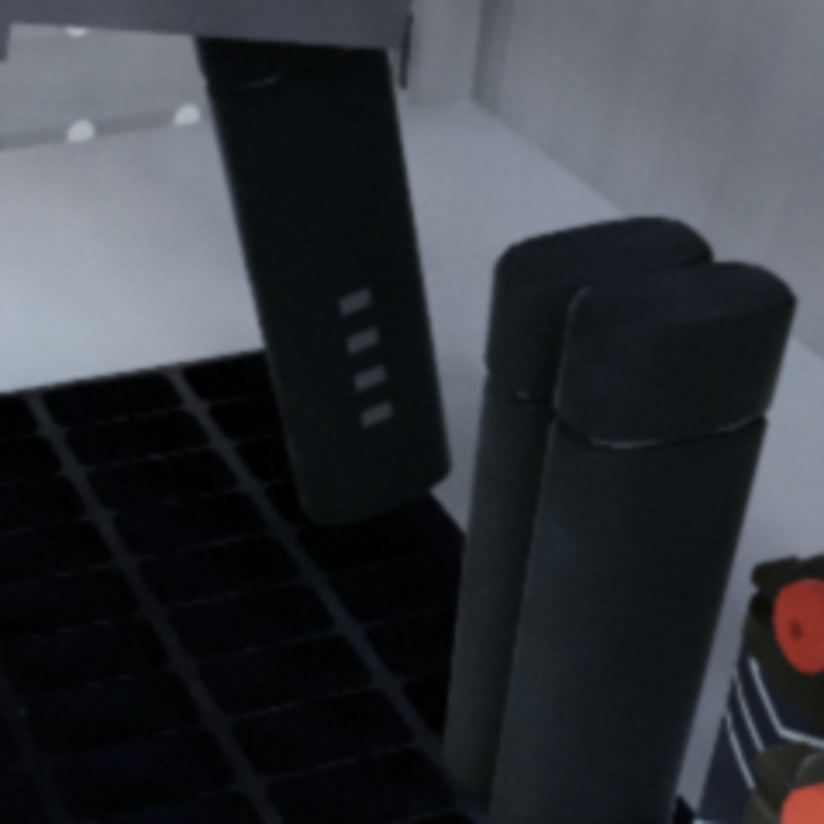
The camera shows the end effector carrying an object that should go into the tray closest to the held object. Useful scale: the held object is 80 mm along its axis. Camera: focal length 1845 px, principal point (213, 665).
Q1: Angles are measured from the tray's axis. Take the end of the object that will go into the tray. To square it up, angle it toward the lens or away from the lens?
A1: Toward the lens
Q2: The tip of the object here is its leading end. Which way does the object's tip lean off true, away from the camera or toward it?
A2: Away
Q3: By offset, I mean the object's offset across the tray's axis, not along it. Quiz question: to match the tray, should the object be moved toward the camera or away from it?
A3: Toward it
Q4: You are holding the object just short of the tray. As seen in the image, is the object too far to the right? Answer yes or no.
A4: Yes
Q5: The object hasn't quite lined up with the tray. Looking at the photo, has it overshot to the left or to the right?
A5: It has overshot to the right.
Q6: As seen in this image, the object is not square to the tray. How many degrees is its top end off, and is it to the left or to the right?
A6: 12 degrees, to the left
